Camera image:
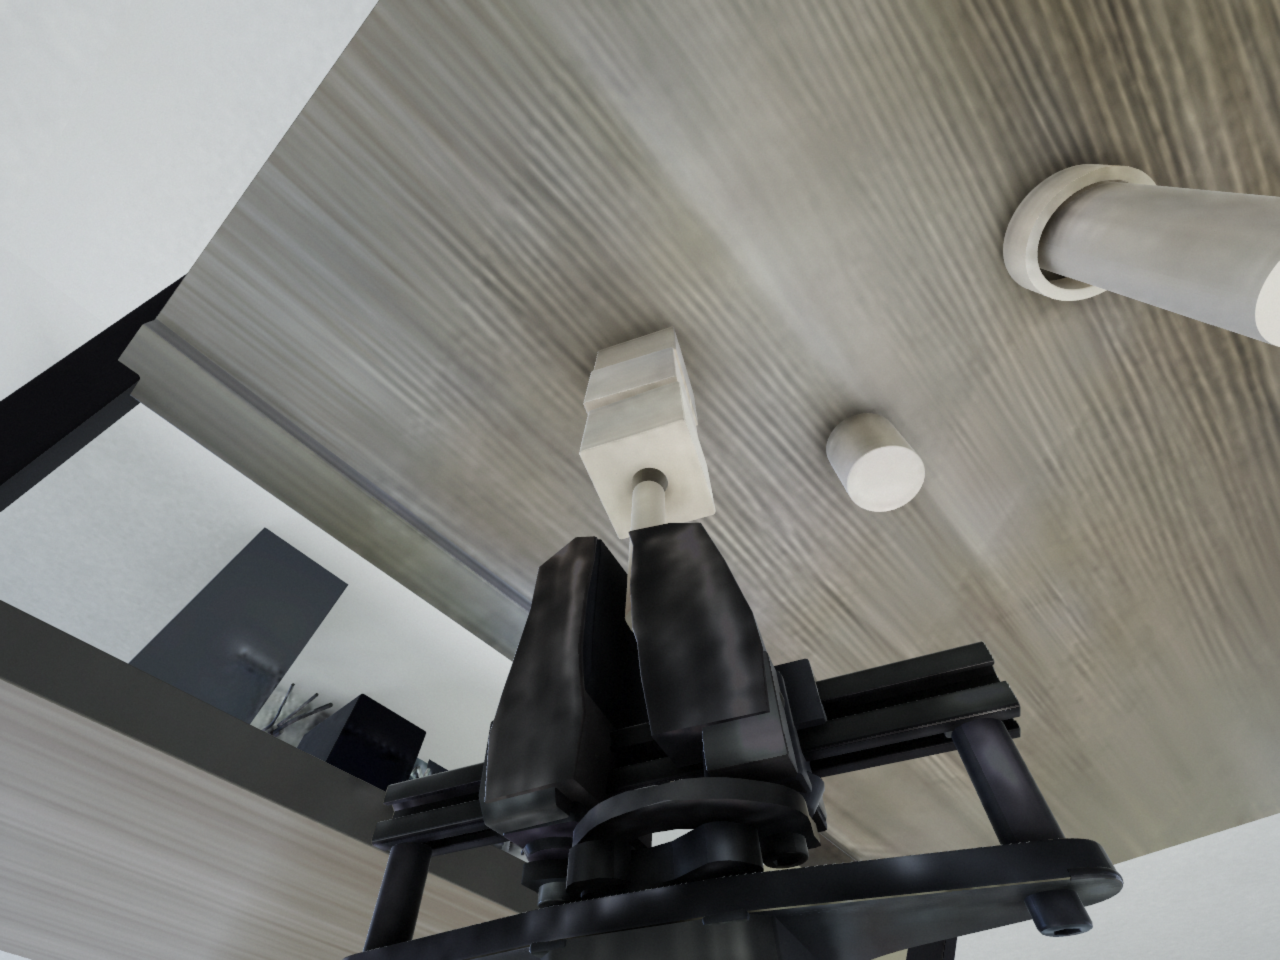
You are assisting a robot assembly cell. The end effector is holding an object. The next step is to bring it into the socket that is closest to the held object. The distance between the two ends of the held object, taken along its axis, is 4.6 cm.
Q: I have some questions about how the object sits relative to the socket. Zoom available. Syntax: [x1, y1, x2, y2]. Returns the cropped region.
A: [600, 450, 700, 550]
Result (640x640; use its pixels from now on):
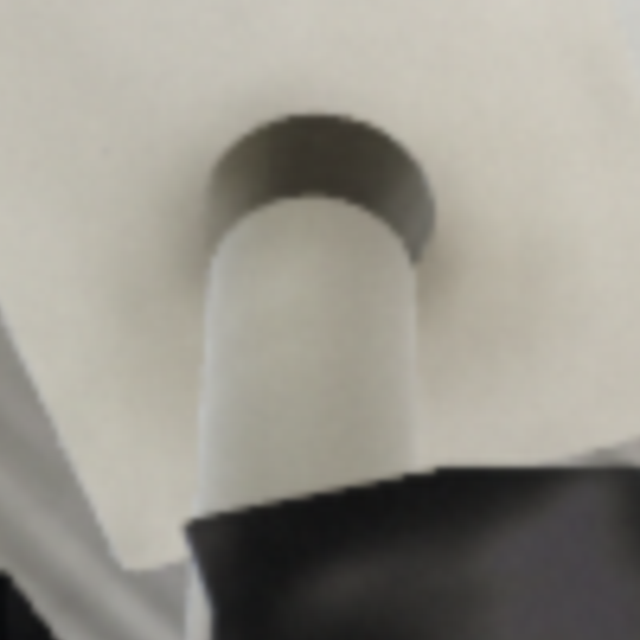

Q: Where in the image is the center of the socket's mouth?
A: (318, 211)

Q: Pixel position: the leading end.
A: (312, 278)

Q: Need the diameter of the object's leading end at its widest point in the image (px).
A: 205

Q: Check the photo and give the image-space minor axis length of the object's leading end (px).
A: 170

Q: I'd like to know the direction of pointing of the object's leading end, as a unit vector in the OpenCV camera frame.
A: [0.02, -0.53, 0.85]

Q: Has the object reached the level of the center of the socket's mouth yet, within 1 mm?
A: yes

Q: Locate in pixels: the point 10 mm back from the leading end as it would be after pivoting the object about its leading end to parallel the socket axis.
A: (312, 412)

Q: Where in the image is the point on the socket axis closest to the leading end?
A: (318, 219)

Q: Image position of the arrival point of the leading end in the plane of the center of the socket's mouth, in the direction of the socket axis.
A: (312, 269)

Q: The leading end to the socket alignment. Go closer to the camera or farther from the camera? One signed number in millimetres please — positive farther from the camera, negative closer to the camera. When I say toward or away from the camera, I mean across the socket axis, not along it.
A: -3

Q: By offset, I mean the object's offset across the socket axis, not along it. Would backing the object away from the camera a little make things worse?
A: Yes

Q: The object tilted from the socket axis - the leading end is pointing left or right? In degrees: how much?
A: 1 deg right
